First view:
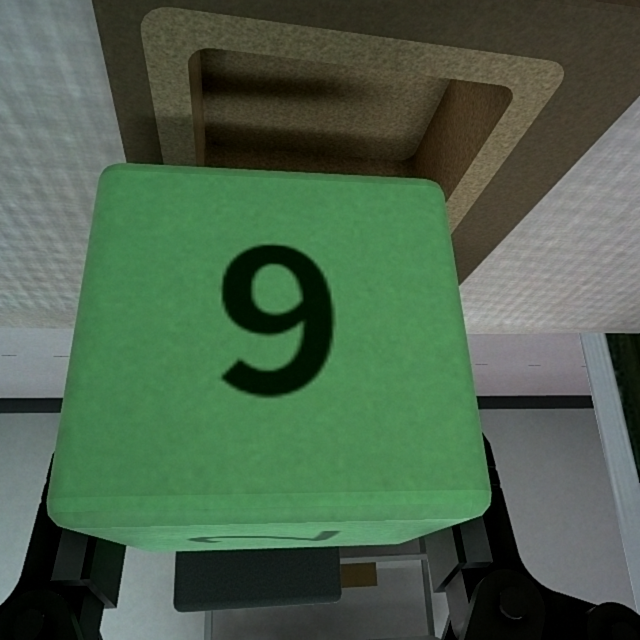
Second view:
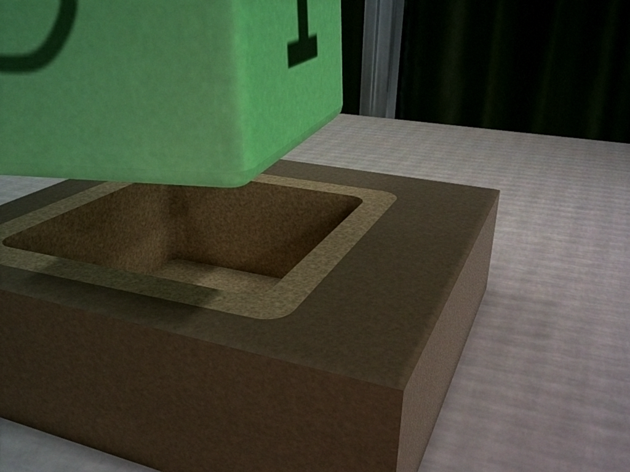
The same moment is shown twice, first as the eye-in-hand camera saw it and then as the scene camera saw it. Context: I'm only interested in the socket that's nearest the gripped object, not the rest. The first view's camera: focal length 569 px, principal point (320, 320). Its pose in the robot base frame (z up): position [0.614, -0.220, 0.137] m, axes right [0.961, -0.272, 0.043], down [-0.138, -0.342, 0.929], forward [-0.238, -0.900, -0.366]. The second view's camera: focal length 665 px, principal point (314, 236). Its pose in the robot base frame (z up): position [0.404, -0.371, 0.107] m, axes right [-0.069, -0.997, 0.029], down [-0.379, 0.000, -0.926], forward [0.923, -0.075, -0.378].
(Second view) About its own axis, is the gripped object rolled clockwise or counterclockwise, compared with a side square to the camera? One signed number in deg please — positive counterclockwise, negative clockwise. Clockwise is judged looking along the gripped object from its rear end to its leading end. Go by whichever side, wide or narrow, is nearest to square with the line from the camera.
-31

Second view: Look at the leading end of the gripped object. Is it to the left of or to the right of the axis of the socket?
left

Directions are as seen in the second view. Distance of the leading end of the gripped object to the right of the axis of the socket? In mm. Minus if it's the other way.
-7.2

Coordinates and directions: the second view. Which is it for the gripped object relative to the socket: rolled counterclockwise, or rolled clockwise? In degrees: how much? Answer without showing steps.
counterclockwise, 4°

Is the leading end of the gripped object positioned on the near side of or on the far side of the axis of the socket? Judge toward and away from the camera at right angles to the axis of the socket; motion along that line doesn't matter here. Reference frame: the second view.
near side

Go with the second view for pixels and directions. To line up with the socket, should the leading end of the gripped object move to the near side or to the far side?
far side

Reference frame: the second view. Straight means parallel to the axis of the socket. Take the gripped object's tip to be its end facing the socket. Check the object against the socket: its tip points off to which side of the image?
Right

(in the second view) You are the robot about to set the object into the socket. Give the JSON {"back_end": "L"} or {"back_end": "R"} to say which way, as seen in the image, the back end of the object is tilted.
{"back_end": "L"}

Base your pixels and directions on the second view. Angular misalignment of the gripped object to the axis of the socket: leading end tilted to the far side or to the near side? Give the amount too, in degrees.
near side, 1°
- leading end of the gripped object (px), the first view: (276, 252)
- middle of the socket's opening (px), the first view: (333, 169)
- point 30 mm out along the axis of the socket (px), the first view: (339, 263)
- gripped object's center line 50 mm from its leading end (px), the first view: (276, 440)
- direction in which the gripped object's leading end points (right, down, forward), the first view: [-0.04, -0.91, 0.42]
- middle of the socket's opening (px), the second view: (200, 218)
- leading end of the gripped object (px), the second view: (169, 142)
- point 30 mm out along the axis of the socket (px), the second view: (196, 115)
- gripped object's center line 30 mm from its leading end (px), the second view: (155, 17)
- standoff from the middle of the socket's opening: 26.4 mm
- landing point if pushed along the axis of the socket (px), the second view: (175, 239)
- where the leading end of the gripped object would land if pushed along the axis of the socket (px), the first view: (274, 169)

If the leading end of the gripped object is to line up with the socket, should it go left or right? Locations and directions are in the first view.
right

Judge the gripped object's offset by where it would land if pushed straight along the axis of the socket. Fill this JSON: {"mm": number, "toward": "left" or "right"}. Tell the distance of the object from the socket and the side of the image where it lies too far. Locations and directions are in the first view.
{"mm": 16.7, "toward": "left"}

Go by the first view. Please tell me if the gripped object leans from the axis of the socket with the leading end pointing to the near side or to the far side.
far side
